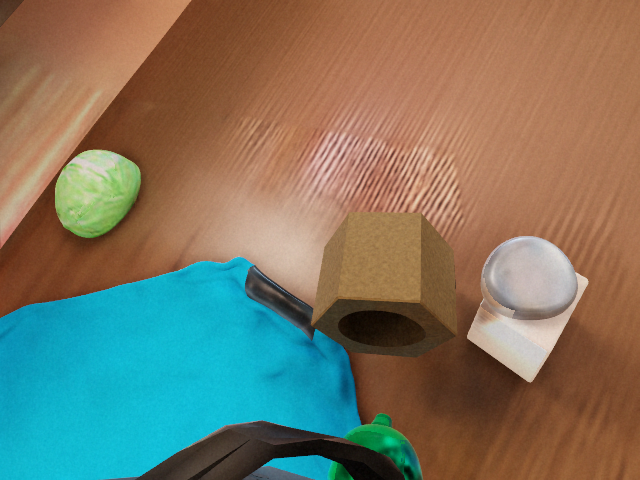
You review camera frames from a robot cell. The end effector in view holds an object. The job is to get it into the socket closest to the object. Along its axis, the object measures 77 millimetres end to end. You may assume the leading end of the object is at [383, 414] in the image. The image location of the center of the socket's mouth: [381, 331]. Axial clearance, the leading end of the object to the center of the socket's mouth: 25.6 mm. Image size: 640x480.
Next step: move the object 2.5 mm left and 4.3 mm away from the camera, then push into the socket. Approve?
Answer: Not yet. That move goes the wrong way. Swing the object's rear end 3° right and 3° towards the camera, pivoting on its leading end. Shift the object 2.5 mm left and 4.3 mm towards the camera. Then slide it straight in.
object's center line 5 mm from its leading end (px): [382, 431]
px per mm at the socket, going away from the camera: 1.3
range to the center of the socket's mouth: 14.6 cm
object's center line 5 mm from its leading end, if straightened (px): [382, 431]
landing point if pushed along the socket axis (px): [388, 337]
